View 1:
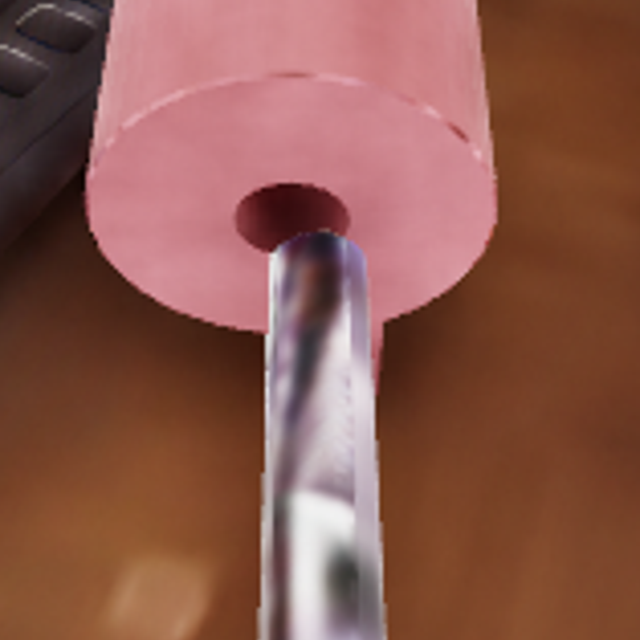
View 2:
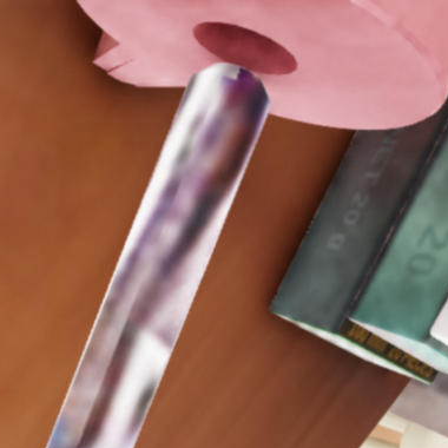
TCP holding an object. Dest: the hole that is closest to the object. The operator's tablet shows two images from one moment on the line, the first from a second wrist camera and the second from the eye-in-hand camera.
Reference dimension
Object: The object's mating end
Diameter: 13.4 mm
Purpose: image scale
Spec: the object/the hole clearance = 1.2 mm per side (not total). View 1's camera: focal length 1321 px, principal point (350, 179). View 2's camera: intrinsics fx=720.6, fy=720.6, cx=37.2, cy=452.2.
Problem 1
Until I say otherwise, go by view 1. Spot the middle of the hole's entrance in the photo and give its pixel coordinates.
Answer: (291, 220)

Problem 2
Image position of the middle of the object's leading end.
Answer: (318, 249)

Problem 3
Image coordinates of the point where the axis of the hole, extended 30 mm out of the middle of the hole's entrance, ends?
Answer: (287, 415)

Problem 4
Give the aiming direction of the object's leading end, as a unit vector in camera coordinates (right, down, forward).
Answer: [-0.02, -0.75, 0.66]

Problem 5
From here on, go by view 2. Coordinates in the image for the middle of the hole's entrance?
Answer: (244, 49)

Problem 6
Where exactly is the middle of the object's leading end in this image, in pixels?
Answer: (237, 74)

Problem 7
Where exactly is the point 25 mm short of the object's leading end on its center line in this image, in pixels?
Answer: (172, 237)

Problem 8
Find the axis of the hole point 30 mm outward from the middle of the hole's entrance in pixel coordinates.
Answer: (159, 252)

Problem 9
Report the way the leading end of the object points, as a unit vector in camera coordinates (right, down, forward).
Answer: [0.34, -0.91, -0.25]

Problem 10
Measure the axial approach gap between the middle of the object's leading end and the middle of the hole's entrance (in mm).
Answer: 1.8

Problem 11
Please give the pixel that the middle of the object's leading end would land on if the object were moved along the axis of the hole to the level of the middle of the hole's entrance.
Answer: (242, 62)

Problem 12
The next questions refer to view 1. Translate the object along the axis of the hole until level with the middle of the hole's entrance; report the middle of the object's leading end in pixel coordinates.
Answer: (318, 239)

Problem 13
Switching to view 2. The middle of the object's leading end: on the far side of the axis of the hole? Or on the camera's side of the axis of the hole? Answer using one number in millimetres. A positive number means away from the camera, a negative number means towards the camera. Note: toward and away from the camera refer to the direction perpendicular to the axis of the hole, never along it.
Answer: 5.4

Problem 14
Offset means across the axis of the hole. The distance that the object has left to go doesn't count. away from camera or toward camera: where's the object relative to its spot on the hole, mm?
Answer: away from camera, 5.4 mm

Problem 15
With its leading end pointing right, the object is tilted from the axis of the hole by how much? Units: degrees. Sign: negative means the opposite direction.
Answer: -1

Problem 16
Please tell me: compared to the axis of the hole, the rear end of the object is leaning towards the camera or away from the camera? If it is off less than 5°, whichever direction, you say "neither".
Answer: neither

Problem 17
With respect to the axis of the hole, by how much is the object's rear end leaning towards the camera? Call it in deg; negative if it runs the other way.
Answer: 0

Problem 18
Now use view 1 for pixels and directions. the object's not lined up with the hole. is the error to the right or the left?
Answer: to the right

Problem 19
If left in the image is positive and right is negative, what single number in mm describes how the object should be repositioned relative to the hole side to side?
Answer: +3.7 mm

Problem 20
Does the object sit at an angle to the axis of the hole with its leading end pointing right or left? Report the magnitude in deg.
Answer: 1° left
